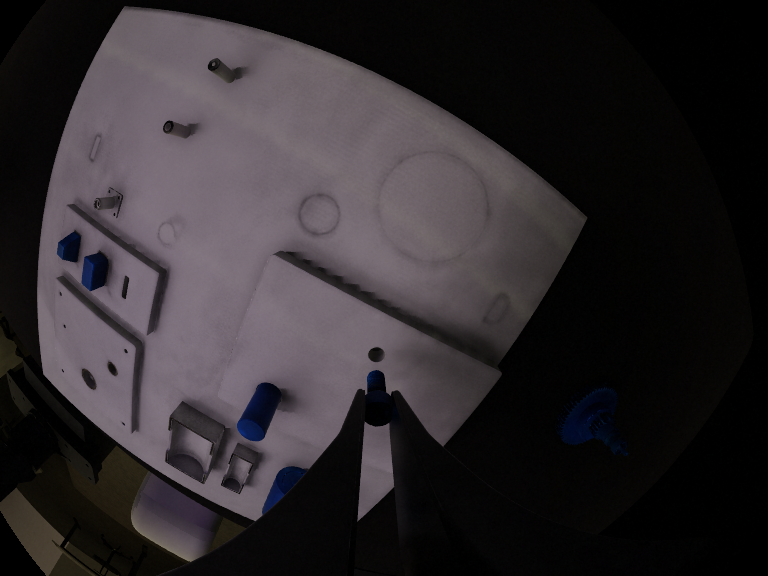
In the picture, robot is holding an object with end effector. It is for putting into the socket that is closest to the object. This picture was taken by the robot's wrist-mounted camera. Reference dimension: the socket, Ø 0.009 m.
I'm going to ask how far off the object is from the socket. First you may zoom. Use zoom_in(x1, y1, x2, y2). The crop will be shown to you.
zoom_in(330, 310, 440, 420)
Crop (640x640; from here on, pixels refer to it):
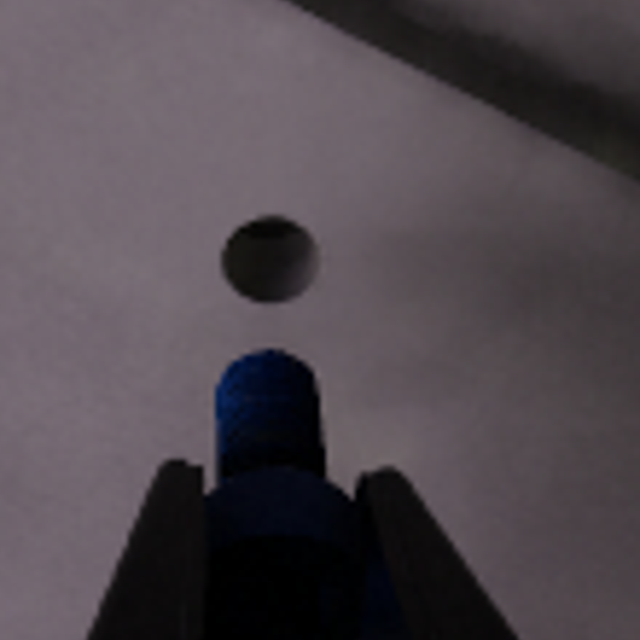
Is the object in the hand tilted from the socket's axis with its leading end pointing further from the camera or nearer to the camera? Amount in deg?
0.6° further
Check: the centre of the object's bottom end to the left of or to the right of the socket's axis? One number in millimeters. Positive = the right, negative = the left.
-0.7
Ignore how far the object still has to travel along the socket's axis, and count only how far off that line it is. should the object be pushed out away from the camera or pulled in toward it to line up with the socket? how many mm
pushed out away from the camera, 3.4 mm
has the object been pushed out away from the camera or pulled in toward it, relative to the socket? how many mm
pulled in toward the camera, 3.4 mm
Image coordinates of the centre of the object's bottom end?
(266, 389)
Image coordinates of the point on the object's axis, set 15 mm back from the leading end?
(271, 496)
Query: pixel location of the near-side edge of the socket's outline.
(270, 219)
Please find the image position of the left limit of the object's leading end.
(214, 390)
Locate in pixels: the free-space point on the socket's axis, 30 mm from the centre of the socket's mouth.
(276, 436)
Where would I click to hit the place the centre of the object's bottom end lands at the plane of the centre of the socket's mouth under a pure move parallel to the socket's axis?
(263, 230)
